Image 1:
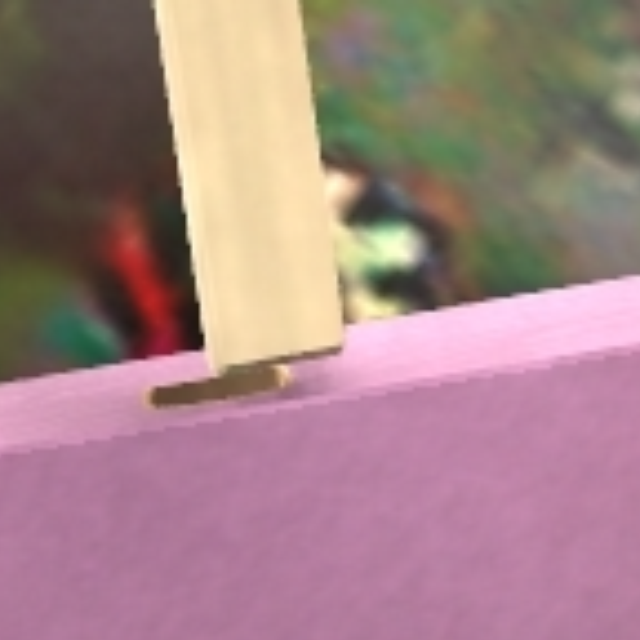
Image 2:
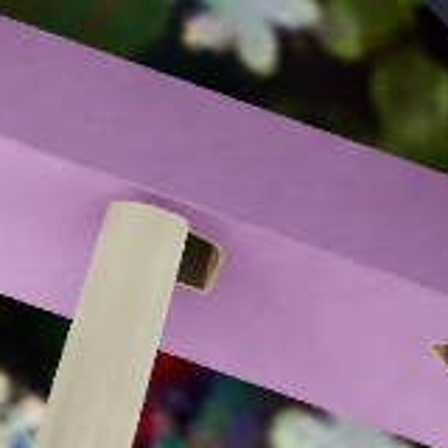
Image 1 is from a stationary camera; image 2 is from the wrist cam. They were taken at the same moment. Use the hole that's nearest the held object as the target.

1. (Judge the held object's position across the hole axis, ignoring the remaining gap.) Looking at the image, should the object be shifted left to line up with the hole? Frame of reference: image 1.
Yes
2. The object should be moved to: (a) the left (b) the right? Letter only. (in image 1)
a
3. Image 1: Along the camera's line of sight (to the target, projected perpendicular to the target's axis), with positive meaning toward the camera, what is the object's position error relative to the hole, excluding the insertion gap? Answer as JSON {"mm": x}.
{"mm": 4.5}
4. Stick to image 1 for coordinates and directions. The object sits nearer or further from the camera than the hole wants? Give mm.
Nearer, 4.5 mm.
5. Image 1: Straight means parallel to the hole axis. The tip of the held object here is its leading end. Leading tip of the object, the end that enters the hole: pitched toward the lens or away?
Toward the lens
